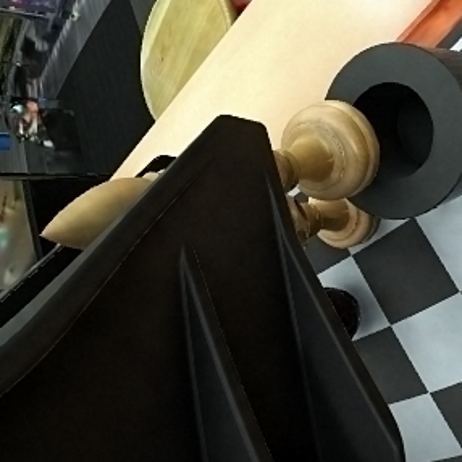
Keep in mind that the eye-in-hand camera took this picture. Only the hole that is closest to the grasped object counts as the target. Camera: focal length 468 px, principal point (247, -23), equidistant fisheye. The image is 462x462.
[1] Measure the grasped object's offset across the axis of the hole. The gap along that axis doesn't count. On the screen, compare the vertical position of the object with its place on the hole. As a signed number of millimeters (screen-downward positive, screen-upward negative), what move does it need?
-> -2.7 mm
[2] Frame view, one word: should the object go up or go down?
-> up
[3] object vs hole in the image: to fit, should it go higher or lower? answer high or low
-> high
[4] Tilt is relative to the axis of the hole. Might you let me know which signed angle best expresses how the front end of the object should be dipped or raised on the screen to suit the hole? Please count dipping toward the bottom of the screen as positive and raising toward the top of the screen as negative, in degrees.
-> +8.9°
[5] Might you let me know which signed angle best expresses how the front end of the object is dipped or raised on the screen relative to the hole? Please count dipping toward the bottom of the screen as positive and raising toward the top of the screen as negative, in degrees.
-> -8.9°
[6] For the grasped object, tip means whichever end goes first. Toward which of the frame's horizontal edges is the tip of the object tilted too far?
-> Toward the top edge
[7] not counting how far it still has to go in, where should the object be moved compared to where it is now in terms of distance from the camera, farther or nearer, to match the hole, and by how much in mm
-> nearer, 10.2 mm
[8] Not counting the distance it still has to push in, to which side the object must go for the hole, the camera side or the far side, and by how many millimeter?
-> To the camera side, 10.2 mm.
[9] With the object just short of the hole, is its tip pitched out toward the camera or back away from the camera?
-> Back away from the camera
